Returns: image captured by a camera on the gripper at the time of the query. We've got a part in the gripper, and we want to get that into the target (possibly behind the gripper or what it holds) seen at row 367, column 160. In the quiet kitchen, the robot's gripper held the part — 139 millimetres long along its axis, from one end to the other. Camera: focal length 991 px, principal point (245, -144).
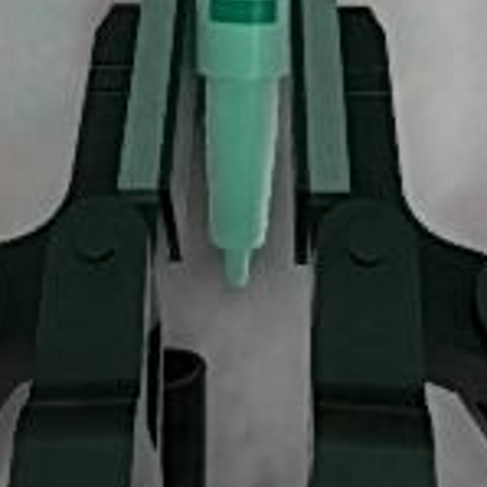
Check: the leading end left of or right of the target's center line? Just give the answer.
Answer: right

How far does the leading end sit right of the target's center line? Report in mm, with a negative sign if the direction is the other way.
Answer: 13.2

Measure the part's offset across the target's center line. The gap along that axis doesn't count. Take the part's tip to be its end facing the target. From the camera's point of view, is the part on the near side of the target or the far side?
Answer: The near side.

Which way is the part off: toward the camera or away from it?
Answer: Toward the camera, 9.1 mm.

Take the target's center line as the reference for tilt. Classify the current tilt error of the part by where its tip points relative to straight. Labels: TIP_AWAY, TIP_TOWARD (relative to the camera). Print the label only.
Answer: TIP_AWAY

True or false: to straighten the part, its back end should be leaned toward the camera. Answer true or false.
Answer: false

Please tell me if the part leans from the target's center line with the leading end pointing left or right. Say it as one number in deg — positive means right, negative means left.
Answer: -2.7

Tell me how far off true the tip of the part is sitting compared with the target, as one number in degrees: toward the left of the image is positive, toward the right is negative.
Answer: 2.7°

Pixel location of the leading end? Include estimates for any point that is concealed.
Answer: (236, 285)

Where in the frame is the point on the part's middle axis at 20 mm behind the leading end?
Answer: (240, 168)

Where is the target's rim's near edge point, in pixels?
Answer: (159, 383)

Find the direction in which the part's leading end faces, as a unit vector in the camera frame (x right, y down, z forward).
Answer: [-0.03, 1.00, 0.05]

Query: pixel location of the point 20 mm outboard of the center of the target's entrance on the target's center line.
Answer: (158, 250)

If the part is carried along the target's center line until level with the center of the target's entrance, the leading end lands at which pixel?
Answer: (239, 388)

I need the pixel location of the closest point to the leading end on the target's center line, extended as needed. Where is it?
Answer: (159, 269)
